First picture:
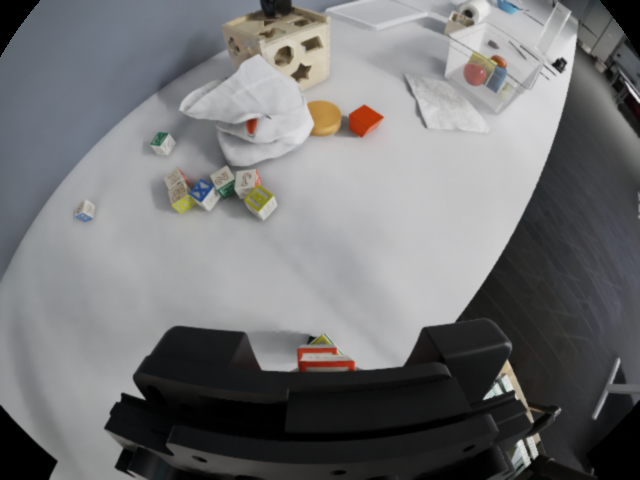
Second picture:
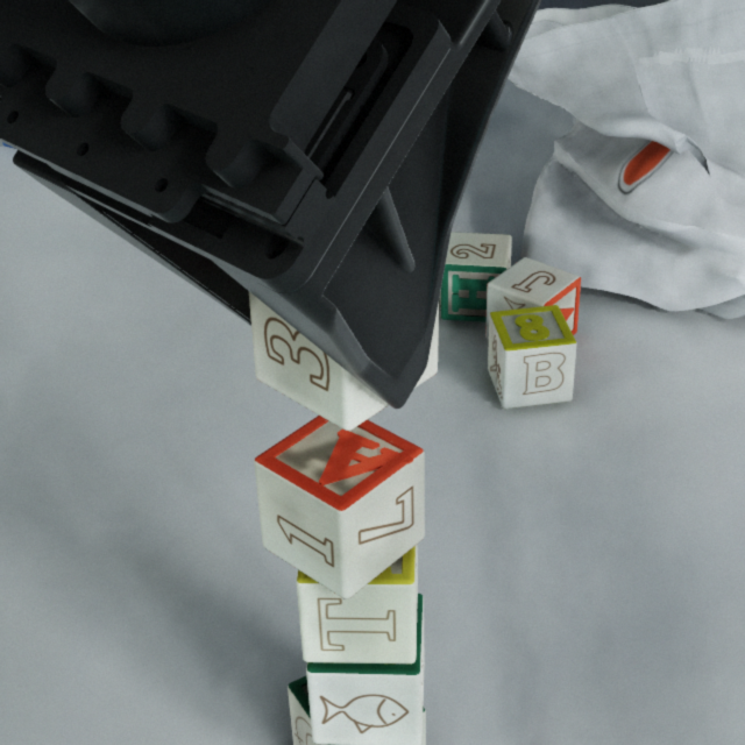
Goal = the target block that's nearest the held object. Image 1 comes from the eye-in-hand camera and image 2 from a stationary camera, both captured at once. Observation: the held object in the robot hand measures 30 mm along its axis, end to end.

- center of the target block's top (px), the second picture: (339, 453)
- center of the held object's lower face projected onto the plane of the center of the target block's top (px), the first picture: (325, 369)
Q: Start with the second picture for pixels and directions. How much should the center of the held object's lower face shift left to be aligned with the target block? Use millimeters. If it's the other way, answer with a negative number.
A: 3
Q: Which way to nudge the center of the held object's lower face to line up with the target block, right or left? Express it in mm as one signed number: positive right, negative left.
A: -3
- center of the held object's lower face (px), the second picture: (347, 377)
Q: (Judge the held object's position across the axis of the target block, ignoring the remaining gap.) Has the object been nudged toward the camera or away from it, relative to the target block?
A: Toward it
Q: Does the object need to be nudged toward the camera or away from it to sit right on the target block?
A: Away from it
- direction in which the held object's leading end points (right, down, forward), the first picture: [0.00, 0.32, 0.95]
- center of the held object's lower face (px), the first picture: (325, 376)
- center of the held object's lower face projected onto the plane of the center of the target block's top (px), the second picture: (351, 466)
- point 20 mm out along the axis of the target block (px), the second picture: (335, 386)
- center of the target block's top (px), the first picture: (317, 367)
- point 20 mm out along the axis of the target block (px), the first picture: (317, 372)
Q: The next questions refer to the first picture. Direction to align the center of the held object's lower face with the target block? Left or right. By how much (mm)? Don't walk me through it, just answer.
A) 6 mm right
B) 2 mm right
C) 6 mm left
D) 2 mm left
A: C
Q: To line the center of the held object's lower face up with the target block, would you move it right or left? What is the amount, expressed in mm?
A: left, 6 mm
